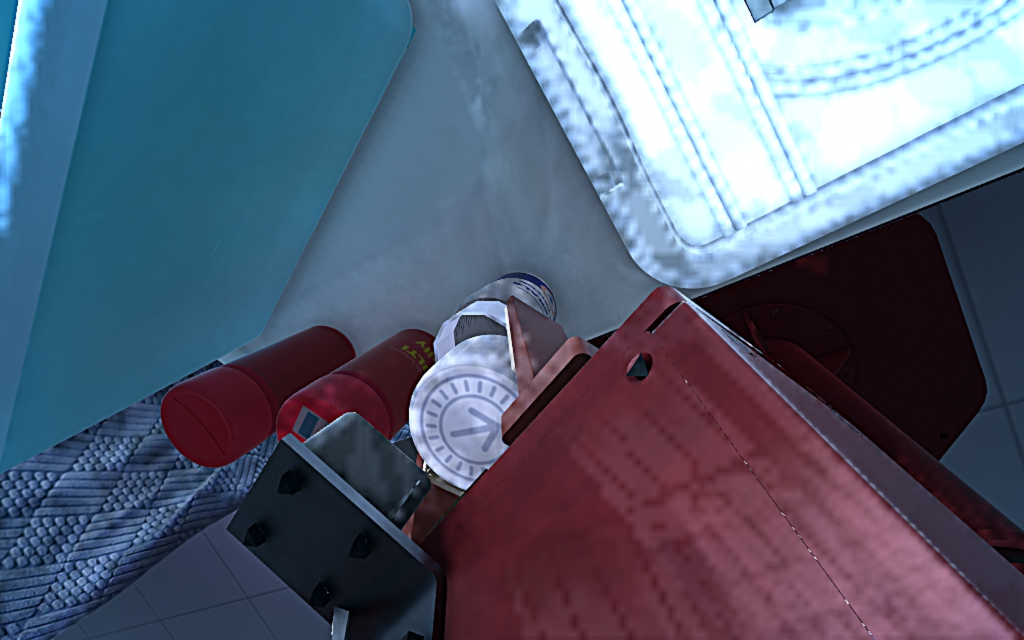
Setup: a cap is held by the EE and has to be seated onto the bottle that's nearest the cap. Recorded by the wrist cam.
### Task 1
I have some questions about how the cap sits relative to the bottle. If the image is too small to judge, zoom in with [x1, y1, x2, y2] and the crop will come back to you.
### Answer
[350, 280, 620, 550]
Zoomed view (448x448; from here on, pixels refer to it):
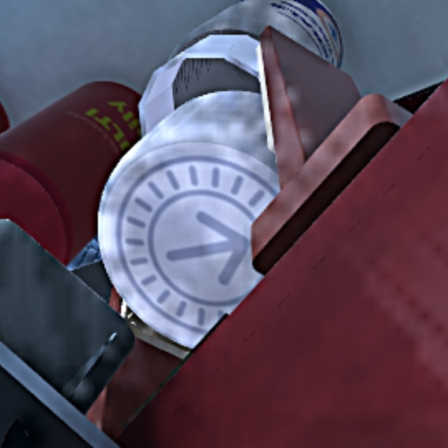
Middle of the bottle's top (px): (210, 126)
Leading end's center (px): (243, 194)
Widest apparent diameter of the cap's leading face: 218 px
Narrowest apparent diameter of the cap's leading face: 191 px
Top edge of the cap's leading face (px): (243, 90)
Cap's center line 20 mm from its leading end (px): (214, 239)
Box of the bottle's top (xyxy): [139, 52, 285, 196]
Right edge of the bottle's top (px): (286, 133)
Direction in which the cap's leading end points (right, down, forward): [0.24, -0.25, 0.94]
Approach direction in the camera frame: [0.24, -0.27, 0.93]
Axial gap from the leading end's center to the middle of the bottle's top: 0.0307 m
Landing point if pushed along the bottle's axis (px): (276, 141)

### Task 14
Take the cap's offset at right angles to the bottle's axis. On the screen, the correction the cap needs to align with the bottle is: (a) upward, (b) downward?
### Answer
(a) upward

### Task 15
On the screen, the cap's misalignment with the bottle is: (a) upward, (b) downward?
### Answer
(b) downward

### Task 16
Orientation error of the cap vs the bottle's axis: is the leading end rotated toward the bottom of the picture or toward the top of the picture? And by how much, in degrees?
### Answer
Down, 1°

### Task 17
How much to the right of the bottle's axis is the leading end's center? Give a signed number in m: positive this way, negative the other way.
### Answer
+0.0175

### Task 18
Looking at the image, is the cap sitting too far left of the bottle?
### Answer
No
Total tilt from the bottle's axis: 1°
